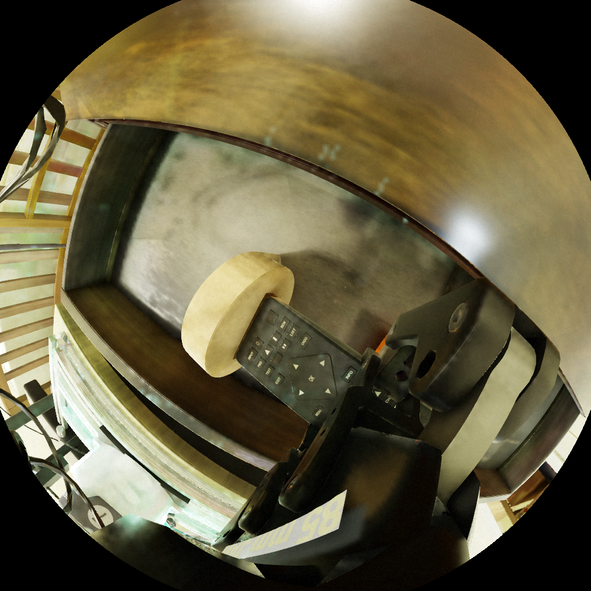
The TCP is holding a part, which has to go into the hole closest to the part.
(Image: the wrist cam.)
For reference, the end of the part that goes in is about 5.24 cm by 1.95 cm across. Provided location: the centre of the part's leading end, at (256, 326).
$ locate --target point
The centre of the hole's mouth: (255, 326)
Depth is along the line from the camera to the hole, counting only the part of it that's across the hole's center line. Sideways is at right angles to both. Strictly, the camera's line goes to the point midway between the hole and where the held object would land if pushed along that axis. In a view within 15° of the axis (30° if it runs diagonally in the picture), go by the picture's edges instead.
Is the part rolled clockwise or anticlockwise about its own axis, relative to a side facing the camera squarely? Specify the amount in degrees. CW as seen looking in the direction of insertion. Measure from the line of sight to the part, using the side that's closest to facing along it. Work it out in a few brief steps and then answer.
Across its leading end, its midline runs from (241, 353) to (272, 296)
Square to the camera, that would run from (233, 353) to (278, 299)
So it's rolled about 25° anticlockwise
Answer: Anticlockwise, 25°
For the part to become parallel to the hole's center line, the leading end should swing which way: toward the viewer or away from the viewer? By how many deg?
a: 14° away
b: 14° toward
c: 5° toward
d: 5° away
c
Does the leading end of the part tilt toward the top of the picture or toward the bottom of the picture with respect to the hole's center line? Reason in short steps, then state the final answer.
Leading end at (256, 326)
50 mm back along its center line: (313, 372)
If it were straight, that would be at (316, 369)
The difference has a component of 3.9 px toward the bottom of the picture
At about 1.58 px/mm, that's 3.9 / 1.58 = 2.5 mm
Its rear end leans asin(2.5 / 50) = 3° that way, so its leading end points toward the top of the picture
Answer: Up
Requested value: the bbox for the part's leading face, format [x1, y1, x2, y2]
[234, 296, 275, 355]
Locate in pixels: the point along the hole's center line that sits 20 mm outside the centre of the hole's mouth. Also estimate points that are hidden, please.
(277, 343)
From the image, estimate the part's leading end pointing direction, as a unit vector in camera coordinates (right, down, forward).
[-0.77, -0.53, 0.37]
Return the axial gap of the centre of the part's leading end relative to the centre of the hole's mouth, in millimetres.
1.2 mm
